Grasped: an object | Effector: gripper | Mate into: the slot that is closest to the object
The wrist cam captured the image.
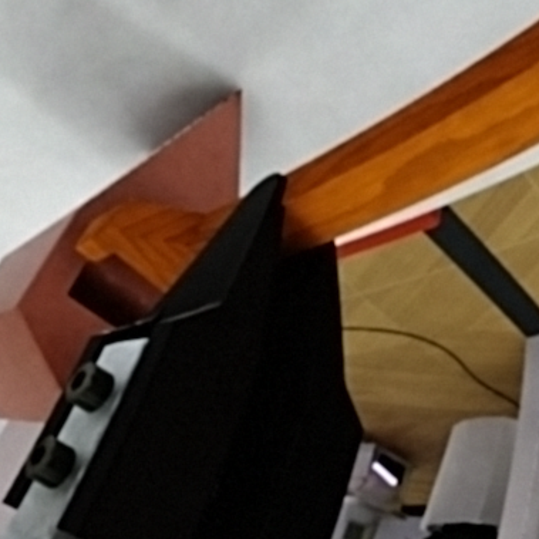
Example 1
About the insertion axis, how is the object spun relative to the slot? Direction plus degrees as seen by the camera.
CW 3.9°

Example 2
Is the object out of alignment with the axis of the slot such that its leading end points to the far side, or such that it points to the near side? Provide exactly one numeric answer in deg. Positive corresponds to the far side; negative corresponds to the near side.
0.7

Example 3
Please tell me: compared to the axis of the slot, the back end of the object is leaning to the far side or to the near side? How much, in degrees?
0.7° to the near side

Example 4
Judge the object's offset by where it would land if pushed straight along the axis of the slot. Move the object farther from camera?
Yes

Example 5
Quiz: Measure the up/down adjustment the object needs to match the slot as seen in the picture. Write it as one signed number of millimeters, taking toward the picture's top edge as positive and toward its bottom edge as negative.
-8.1 mm

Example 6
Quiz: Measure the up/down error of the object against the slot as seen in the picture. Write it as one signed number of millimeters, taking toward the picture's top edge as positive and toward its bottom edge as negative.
+8.1 mm

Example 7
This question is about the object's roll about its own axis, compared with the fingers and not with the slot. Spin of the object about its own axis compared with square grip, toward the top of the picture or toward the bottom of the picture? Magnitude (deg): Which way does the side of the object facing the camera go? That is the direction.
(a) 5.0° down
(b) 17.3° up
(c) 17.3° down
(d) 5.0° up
d

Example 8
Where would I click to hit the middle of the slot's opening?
(135, 316)

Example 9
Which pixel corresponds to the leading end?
(137, 278)

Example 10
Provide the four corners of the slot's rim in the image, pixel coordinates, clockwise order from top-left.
(87, 258), (197, 334), (181, 370), (66, 294)

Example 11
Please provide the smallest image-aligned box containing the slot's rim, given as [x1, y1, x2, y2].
[66, 258, 197, 370]

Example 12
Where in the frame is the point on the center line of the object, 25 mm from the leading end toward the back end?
(205, 251)

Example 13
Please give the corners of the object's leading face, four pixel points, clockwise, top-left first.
(92, 220), (196, 304), (181, 333), (73, 247)

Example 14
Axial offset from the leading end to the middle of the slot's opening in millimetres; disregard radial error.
7.5 mm

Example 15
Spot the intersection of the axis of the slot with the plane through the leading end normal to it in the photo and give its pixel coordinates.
(153, 311)

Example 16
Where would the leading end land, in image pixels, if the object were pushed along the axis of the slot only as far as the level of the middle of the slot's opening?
(120, 284)

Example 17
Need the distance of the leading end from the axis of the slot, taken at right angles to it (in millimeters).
8.2

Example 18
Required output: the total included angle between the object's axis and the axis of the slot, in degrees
0.9
